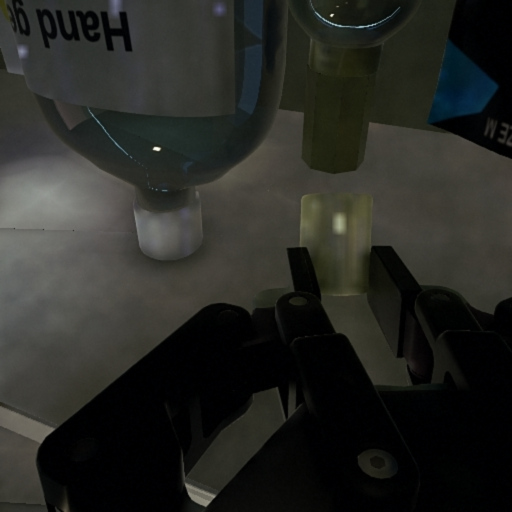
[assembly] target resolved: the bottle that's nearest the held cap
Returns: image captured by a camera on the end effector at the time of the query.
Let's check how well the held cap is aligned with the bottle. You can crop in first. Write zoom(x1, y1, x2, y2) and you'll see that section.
zoom(250, 110, 510, 370)
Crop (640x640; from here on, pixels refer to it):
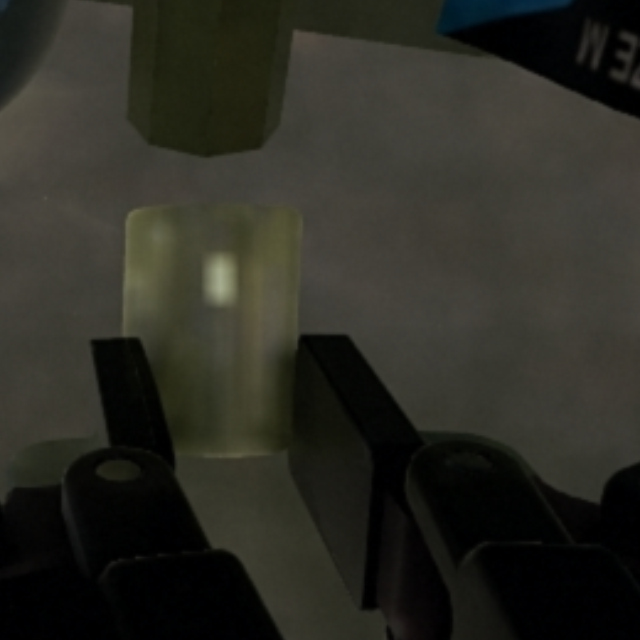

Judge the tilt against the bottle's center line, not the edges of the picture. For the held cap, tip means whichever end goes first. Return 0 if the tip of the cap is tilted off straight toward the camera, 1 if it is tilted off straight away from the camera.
1
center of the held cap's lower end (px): x=213, y=209
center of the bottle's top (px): x=202, y=121
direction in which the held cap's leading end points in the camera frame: [0.01, -1.00, -0.05]
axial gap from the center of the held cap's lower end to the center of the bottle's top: 14 mm
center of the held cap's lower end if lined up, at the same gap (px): x=194, y=207
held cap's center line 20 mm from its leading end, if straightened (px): x=200, y=322
